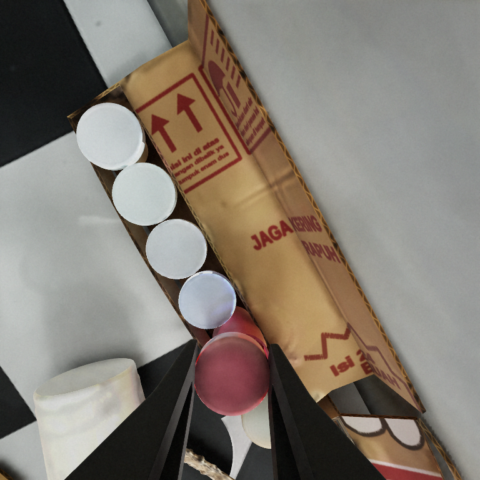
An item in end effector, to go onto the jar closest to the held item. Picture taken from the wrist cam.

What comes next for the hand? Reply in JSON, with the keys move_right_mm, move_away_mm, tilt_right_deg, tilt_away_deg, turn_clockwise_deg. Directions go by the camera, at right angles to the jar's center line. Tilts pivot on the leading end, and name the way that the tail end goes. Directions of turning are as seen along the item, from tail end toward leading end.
{"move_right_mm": 4.7, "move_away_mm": 0.9, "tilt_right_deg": 3, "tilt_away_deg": 10, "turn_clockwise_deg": 0}
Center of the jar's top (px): (242, 361)
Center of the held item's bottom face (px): (232, 368)
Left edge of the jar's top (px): (213, 367)
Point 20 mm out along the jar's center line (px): (247, 385)
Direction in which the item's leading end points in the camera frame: [-0.02, 0.09, 1.00]
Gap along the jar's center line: 6.6 mm
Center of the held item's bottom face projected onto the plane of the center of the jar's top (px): (231, 361)
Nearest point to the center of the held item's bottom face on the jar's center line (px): (243, 368)
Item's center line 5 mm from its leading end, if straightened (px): (233, 374)
